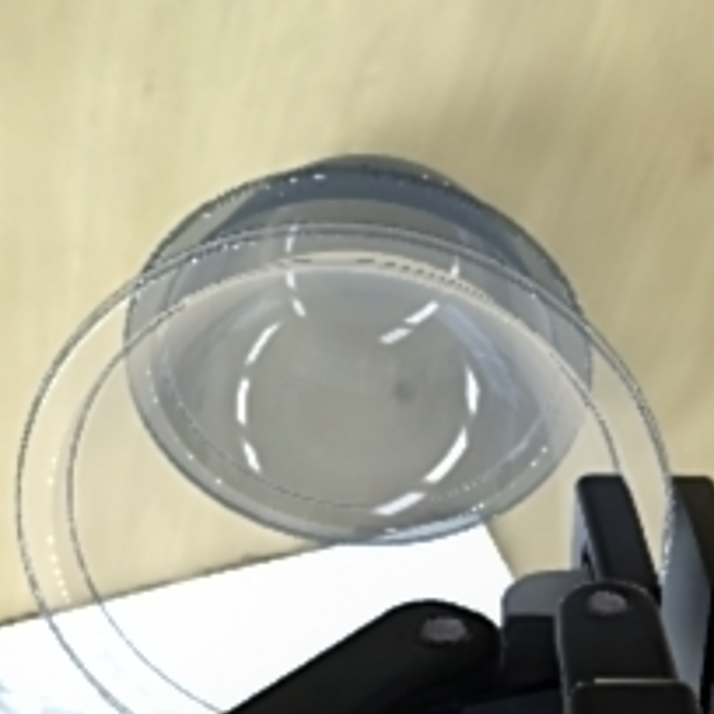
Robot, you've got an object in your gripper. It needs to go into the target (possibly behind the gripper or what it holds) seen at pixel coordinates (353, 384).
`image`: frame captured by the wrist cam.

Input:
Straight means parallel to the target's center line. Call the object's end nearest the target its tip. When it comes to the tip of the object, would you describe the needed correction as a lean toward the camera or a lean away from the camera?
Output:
Toward
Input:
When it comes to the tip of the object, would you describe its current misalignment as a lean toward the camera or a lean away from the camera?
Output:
Away
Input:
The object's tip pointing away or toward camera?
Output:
away
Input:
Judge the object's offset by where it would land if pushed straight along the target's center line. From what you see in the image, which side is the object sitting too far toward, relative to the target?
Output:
The right
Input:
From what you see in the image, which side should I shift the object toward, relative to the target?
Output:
The left
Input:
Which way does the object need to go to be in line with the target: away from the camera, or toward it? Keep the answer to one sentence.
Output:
It needs to go away from the camera.
